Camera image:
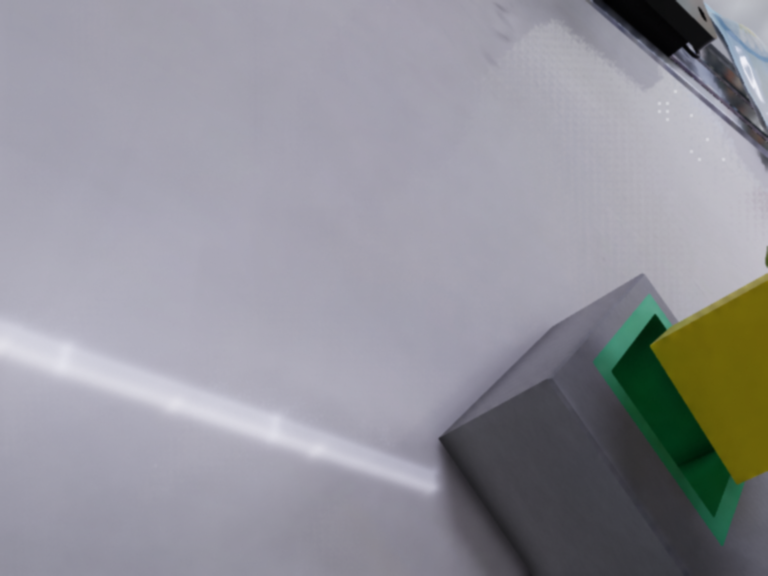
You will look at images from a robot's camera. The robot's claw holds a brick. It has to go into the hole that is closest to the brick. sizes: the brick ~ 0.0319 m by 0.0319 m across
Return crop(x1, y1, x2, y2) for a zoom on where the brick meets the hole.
crop(398, 206, 768, 576)
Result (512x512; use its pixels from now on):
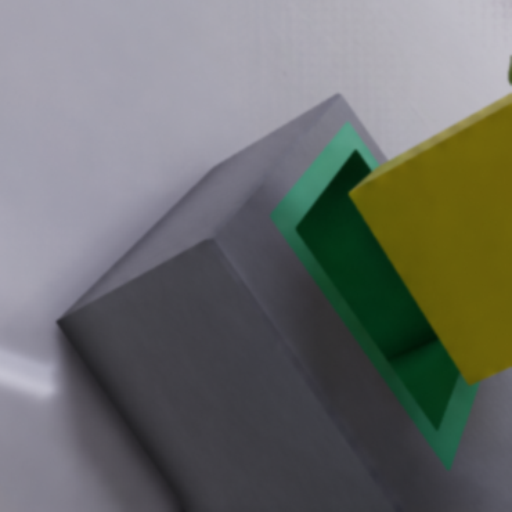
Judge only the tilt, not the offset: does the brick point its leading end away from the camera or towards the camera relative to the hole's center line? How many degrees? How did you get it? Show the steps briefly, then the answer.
If it were straight, the brick would be seen about 67° from end-on
It's seen about 80° from end-on
Its back end leans 80 - 67 = 13° away from the camera, so its leading end points towards the camera
Answer: Towards, 13°
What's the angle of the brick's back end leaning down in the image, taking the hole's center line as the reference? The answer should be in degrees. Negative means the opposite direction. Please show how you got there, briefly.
Leading end at (418, 267)
10 mm back along its center line: (477, 237)
If it were straight, that would be at (475, 240)
The difference has a component of 2.3 px up in the image
At about 6.81 px/mm, that's 2.3 / 6.81 = 0.3 mm
Its back end leans asin(0.3 / 10) = 2° that way, so its leading end points down in the image
Answer: -2
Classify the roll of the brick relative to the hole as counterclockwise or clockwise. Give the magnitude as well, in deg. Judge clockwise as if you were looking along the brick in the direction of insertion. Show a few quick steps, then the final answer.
Across its leading end, its midline runs from (362, 179) to (475, 357)
Matched to the hole, that would run from (361, 182) to (475, 352)
So it's rolled about 8° clockwise
Answer: Clockwise, 8°
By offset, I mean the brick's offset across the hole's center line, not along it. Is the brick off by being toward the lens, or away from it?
Away from the lens, 1.9 mm.
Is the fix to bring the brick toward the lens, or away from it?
Toward the lens, 1.9 mm.
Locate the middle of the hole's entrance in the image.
(393, 278)
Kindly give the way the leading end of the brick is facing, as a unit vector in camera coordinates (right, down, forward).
[-0.75, 0.51, 0.41]
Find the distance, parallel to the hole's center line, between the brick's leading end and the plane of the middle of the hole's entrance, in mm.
3.7 mm
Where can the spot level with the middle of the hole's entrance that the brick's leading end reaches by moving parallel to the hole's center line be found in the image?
(397, 276)
